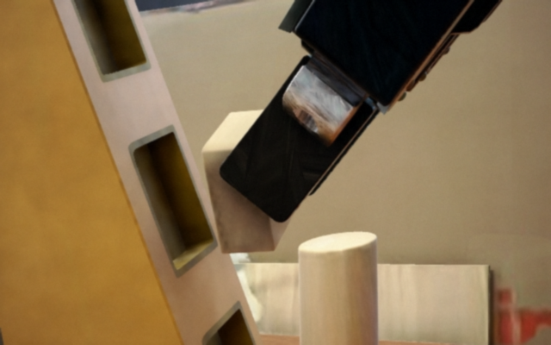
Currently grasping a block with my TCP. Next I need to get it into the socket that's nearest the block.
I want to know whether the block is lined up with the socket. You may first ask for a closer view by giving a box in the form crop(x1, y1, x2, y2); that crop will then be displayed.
crop(50, 75, 320, 345)
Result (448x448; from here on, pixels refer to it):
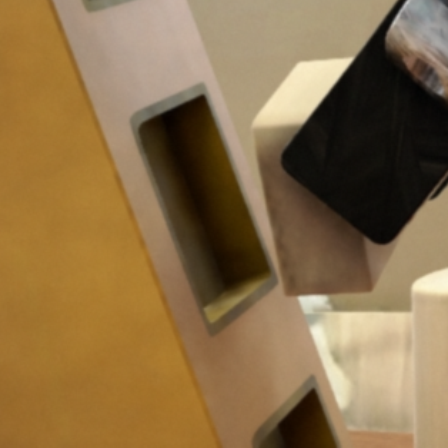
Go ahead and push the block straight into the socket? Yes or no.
No. Swing the block's back end 13° toward the top of the picture, pivoting on its leading end. Twist it 11° clockwise, as seen from its back end. Then push it straight in.
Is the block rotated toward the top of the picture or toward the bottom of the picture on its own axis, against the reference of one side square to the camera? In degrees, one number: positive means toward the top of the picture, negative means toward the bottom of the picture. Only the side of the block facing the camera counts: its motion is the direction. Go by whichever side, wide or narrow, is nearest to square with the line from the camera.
-20
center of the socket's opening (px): [207, 204]
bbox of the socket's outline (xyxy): [134, 93, 273, 325]
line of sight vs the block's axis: 72°
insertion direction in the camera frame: [-0.91, 0.31, 0.29]
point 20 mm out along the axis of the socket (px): [317, 166]
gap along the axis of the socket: 15 mm
